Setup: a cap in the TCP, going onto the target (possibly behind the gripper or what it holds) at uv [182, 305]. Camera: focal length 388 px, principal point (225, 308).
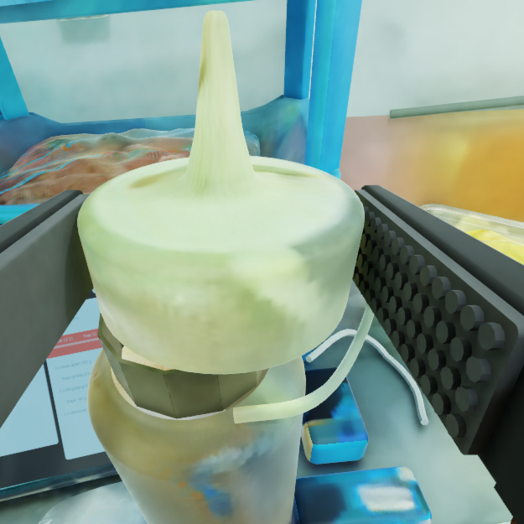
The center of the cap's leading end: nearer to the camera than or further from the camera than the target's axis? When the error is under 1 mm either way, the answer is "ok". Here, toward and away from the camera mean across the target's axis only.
Nearer
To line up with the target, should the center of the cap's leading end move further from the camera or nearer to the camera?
Further
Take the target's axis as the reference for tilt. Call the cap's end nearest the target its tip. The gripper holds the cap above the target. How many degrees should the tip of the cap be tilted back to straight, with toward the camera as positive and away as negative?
-4°
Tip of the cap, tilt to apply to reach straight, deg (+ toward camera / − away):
-4°
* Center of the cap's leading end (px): (223, 287)
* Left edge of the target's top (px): (97, 319)
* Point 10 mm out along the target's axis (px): (178, 282)
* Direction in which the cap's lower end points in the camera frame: [0.02, 0.79, 0.62]
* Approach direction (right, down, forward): [0.07, 0.74, 0.67]
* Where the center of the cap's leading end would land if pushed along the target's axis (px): (228, 338)
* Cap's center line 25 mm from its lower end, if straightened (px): (214, 202)
